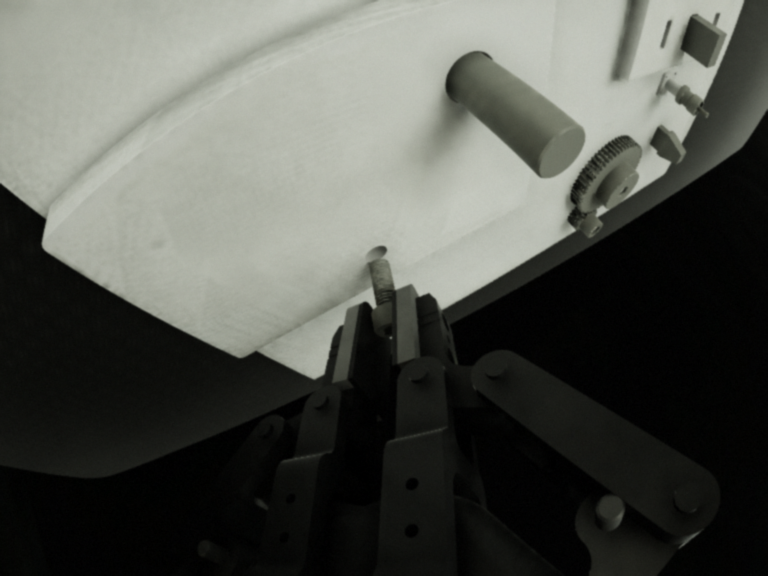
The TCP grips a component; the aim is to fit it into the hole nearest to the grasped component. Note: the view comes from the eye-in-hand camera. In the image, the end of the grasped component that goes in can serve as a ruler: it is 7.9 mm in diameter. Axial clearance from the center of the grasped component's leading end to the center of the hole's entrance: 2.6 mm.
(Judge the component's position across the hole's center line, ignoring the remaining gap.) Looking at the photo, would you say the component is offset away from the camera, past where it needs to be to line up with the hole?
Yes
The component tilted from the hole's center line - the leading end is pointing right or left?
Right
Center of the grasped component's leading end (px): [379, 264]
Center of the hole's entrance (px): [376, 254]
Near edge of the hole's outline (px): [373, 248]
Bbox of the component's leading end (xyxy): [368, 258, 389, 270]
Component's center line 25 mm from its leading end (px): [390, 323]
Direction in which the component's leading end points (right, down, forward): [-0.17, -0.85, 0.50]
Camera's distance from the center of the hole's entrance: 13.6 cm
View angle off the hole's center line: 58°
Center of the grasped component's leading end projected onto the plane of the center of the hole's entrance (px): [376, 259]
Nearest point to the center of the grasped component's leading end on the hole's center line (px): [379, 259]
